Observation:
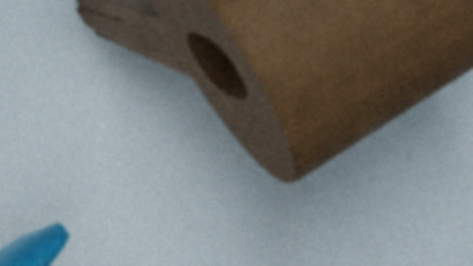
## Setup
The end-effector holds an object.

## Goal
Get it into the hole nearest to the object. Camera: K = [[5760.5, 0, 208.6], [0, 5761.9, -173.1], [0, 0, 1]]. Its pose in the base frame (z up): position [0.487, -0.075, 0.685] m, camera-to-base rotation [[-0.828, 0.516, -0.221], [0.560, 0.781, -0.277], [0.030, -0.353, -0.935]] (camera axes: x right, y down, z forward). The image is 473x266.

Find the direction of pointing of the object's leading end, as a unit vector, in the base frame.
[-1.00, -0.06, -0.05]
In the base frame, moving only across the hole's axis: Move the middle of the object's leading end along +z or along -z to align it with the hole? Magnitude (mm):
-z, 3.7 mm
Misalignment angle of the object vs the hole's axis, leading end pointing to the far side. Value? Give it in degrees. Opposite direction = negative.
4
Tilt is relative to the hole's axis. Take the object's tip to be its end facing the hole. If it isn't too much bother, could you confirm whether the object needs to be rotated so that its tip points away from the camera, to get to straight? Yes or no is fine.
No
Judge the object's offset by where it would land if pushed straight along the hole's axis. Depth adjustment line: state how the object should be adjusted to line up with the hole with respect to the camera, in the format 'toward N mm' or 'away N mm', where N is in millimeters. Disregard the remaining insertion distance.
away 5.5 mm
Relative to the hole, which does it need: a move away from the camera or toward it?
away
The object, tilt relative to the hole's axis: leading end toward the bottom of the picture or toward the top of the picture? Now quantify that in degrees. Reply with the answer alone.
up, 3°
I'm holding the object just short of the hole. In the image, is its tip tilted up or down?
Up
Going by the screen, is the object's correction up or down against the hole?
The correction is up on the screen.
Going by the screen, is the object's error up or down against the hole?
The error is down on the screen.
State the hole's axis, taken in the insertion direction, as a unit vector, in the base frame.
[-1.00, 0.00, 0.00]
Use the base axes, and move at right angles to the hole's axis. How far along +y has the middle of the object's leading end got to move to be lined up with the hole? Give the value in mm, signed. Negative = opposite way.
-7.5
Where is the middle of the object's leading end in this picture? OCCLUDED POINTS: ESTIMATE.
[62, 230]
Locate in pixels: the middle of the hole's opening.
[216, 66]
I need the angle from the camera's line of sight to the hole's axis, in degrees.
78°
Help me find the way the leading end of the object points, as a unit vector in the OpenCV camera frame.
[0.79, -0.54, 0.29]
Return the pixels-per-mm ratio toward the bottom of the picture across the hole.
8.7
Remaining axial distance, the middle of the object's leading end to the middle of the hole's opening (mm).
26.4 mm
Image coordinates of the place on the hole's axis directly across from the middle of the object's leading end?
[26, 187]
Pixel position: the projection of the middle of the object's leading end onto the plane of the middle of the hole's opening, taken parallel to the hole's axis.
[254, 107]
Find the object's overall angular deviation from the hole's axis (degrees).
5°
